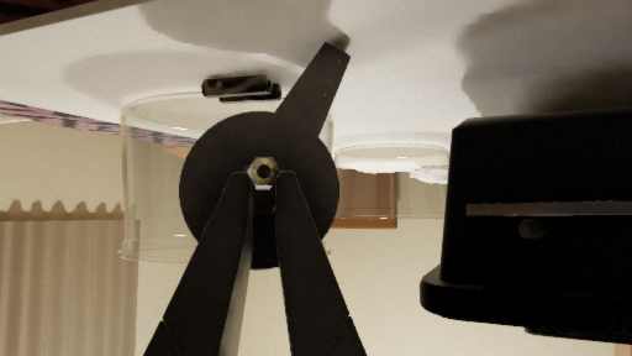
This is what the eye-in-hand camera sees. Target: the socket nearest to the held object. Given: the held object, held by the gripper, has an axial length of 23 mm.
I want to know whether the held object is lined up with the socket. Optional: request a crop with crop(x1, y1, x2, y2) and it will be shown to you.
crop(190, 120, 320, 250)
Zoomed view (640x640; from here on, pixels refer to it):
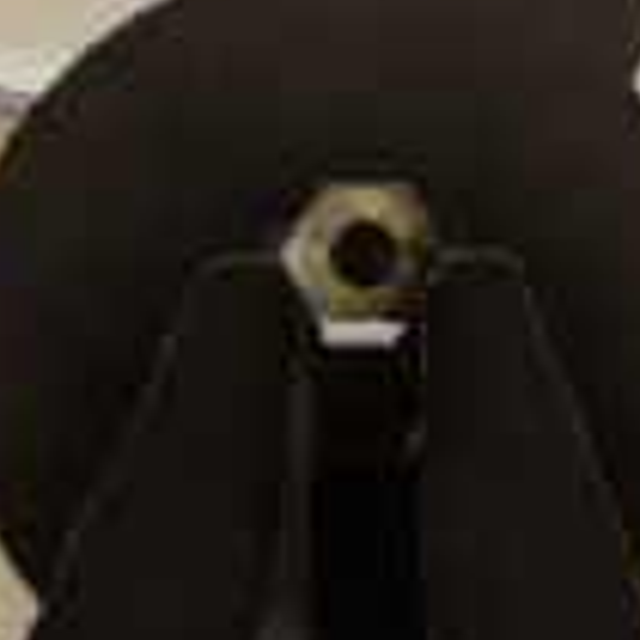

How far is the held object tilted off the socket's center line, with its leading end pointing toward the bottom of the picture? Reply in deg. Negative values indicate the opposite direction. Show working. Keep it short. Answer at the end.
Leading end at (358, 287)
20 mm back along its center line: (363, 259)
If it were straight, that would be at (362, 252)
The difference has a component of 6.4 px toward the bottom of the picture
At about 24.53 px/mm, that's 6.4 / 24.53 = 0.3 mm
Its back end leans asin(0.3 / 20) = 1° that way, so its leading end points toward the top of the picture
So: -1

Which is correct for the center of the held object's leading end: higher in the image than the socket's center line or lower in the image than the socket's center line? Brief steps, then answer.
Leading end at (358, 287), socket at (348, 344)
Gap along the axis ≈ 4.1 mm
Pushed straight in, it lands at (357, 293)
Its miss has a component of 50.7 px toward the top of the picture
Scale that way ≈ 19.86 px/mm
Offset = 50.7 / 19.86 = 2.6 mm
So: Higher

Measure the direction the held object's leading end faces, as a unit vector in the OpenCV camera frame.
[-0.12, 0.06, 0.99]

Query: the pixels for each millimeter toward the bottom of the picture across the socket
19.9
